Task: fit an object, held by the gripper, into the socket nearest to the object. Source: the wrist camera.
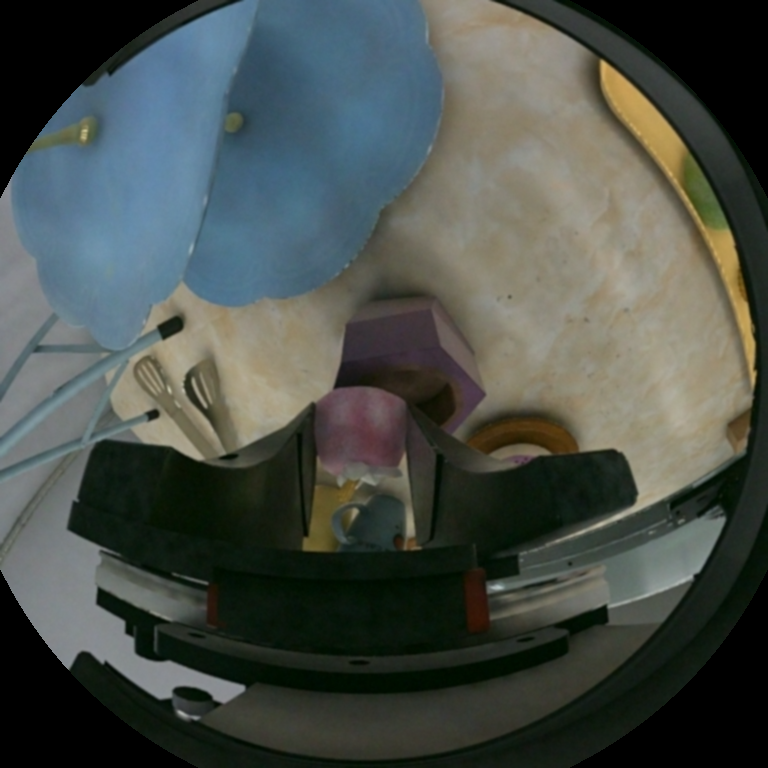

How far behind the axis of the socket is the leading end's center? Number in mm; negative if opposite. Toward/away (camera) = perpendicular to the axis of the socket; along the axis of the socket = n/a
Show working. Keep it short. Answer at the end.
Leading end at x=361, y=413, socket at x=403, y=408
Gap along the axis ≈ 3.8 mm
Pushed straight in, it lands at x=361, y=408
Its miss has a component of 1.1 px toward the viewer
Scale that way ≈ 1.1 px/mm
Offset = 1.1 / 1.1 = 1.0 mm
Answer: -1.0
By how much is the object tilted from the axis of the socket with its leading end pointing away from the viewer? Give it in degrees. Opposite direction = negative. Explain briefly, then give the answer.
Leading end at x=361, y=413
30 mm back along its center line: x=360, y=465
If it were straight, that would be at x=359, y=462
The difference has a component of 2.8 px away from the viewer
At about 0.91 px/mm, that's 2.8 / 0.91 = 3.1 mm
Its back end leans asin(3.1 / 30) = 6° that way, so its leading end points toward the viewer
Answer: -6
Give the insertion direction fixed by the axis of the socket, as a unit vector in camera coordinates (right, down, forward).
[-0.02, -0.74, 0.67]
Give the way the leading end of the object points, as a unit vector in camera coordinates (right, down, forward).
[-0.02, -0.80, 0.59]
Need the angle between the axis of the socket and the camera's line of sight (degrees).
53
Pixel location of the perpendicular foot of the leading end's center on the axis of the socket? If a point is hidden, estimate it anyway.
x=404, y=414
